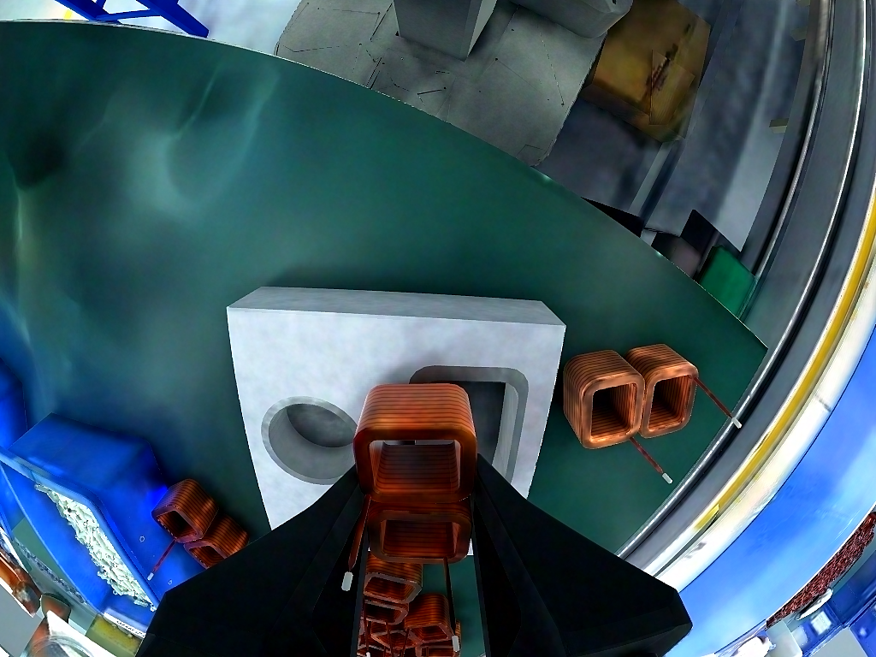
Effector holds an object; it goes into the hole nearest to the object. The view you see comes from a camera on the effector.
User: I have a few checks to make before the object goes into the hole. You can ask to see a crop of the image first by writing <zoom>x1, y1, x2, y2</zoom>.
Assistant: <zoom>230, 180, 690, 640</zoom>
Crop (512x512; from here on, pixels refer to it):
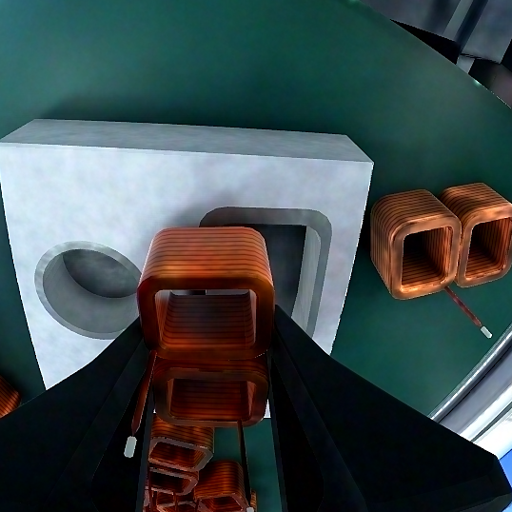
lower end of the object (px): (210, 309)
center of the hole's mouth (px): (258, 305)
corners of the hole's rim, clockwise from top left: (208, 221), (326, 225), (297, 368), (202, 366)
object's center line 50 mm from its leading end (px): (206, 461)
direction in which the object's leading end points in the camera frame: [-0.02, -0.33, 0.94]
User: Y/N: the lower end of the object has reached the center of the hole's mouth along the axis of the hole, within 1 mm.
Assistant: no
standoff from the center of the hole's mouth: 5.6 mm
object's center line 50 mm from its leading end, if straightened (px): (205, 462)
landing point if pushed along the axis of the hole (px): (211, 297)
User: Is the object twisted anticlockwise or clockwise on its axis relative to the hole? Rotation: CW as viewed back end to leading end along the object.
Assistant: anticlockwise
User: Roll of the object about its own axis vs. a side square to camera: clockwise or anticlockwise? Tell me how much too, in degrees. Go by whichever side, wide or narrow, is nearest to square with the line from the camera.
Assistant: anticlockwise, 3°
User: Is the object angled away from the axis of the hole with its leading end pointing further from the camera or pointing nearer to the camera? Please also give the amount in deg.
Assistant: 0°
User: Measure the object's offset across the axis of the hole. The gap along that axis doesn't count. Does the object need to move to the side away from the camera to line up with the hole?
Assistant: Yes
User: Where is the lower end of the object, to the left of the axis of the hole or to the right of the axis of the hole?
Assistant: left
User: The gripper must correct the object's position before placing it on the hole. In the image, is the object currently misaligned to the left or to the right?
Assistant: To the left
